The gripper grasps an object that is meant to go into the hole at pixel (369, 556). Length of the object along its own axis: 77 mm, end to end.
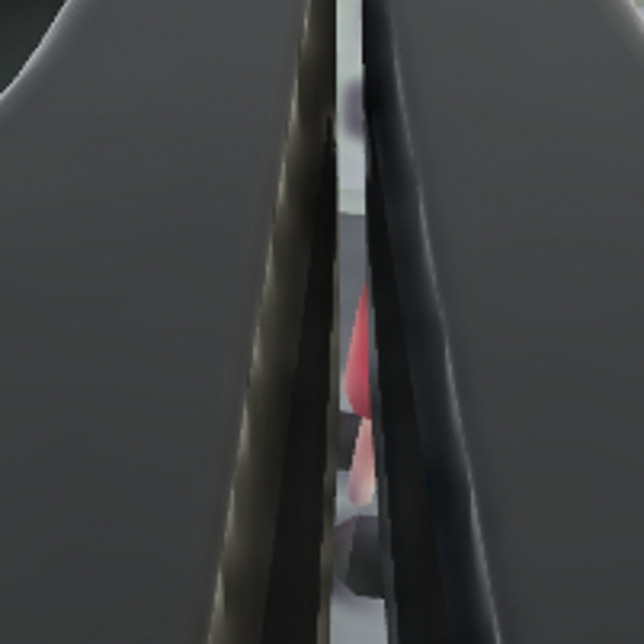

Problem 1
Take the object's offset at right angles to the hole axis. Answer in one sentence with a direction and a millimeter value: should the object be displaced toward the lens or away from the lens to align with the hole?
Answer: It should be displaced 2.2 mm toward the lens.
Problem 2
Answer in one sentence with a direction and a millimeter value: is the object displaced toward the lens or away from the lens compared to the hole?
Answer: It is displaced 2.2 mm away from the lens.
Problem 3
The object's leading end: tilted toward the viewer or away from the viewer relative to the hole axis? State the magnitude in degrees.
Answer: away, 6°
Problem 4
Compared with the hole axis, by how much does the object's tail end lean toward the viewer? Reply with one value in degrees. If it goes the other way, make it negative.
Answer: 6
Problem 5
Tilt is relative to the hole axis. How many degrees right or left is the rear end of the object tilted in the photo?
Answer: 8° left.
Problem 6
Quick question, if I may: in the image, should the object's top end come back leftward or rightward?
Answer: It should come back 8° rightward.
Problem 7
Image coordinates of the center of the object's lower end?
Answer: (362, 495)
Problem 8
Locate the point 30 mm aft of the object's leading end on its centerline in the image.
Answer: (343, 92)
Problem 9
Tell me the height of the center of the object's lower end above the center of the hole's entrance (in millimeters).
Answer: 1.5 mm
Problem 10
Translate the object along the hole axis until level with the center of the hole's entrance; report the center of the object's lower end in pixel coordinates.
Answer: (358, 514)
